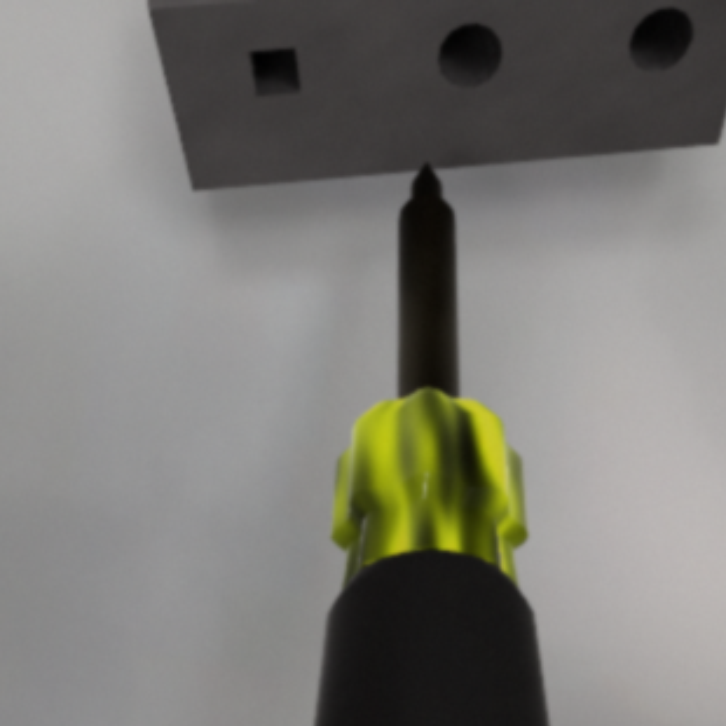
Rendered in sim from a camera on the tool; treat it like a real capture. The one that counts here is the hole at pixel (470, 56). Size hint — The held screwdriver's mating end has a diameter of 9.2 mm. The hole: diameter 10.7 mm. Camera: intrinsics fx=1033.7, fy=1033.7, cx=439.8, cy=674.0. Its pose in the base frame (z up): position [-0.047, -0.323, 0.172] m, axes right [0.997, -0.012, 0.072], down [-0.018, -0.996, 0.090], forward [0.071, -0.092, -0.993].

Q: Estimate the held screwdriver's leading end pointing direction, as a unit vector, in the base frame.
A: [0.04, 0.82, -0.57]
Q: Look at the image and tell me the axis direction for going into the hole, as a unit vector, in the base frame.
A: [-0.08, 0.84, -0.54]
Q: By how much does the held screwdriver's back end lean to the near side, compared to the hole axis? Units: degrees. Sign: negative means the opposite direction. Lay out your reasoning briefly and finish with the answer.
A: If it were straight, the held screwdriver would be seen about 37° from end-on
It's seen about 34° from end-on
Its back end leans 37 - 34 = 3° to the near side, so its leading end points to the far side
Final answer: 3
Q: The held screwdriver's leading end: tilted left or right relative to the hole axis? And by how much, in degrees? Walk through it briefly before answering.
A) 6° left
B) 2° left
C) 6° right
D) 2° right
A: Leading end at (426, 161)
50 mm back along its center line: (428, 380)
If it were straight, that would be at (468, 385)
The difference has a component of 37.4 px left
At about 6.92 px/mm, that's 37.4 / 6.92 = 5.4 mm
Its back end leans asin(5.4 / 50) = 6° that way, so its leading end points right
Final answer: C
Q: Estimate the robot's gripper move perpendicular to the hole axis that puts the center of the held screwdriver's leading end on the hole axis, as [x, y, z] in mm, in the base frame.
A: [8.2, 6.3, 8.5]
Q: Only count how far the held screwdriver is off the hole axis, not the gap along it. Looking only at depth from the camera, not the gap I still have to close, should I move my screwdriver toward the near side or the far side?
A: Toward the near side.
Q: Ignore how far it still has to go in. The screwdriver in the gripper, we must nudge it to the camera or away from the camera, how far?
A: To the camera, 8.2 mm.
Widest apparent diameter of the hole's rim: 67 px
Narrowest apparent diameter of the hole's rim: 60 px
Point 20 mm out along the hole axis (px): (488, 134)
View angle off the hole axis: 33°
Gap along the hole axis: 11.2 mm
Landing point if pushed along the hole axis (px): (418, 118)
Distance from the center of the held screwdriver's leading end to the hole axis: 13.4 mm
